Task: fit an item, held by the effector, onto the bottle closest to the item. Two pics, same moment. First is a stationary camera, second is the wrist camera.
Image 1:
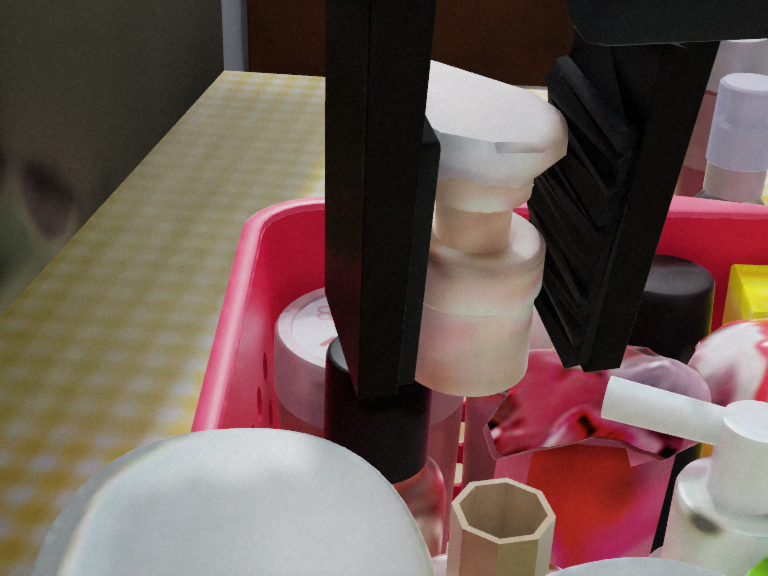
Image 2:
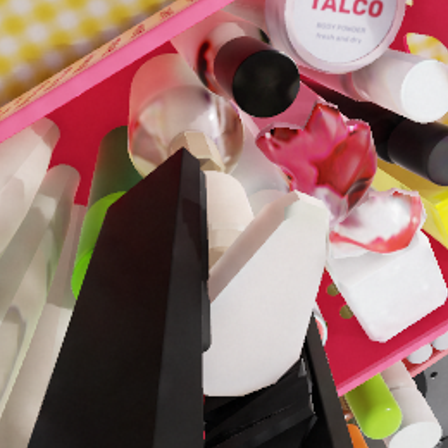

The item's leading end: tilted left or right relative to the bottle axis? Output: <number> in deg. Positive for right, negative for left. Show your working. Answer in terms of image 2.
Leading end at (207, 204)
30 mm back along its center line: (221, 287)
If it were straight, that would be at (229, 279)
The difference has a component of 10.0 px left
At about 4.41 px/mm, that's 10.0 / 4.41 = 2.3 mm
Its rear end leans asin(2.3 / 30) = 4° that way, so its leading end points right
=> +4
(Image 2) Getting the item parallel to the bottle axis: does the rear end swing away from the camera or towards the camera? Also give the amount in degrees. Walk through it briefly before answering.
If it were straight, the item would be seen about 35° from end-on
It's seen about 38° from end-on
Its rear end leans 38 - 35 = 3° away from the camera, so its leading end points towards the camera
=> 3° towards
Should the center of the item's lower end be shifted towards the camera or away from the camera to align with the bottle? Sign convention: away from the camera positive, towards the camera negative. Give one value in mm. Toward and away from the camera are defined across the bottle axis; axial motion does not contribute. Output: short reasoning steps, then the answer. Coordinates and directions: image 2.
Image 2: leading end at (207, 204), bottle at (200, 176)
Image 1: leading end at (462, 355), bottle at (502, 508)
Let g be the gap along the axis, d the offset away from image 2's camera, and s the offset to the right in image 2
s ≈ -0.5 mm
In image 2 it looks 8.4 mm out along the axis: 0.51 g + 0.86 d = 8.4
In image 1 it looks 26.1 mm out along the axis: 0.78 g - 0.07 d + 0.62 s = 26.1
Solving: g = 33.0 mm, d = -9.8 mm
=> +9.8
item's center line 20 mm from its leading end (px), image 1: (474, 261)
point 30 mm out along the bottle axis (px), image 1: (516, 377)
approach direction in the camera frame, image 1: [-0.03, 0.88, 0.47]
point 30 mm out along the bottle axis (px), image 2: (215, 224)
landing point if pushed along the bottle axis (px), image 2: (192, 154)
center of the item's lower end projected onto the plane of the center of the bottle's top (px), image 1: (451, 500)
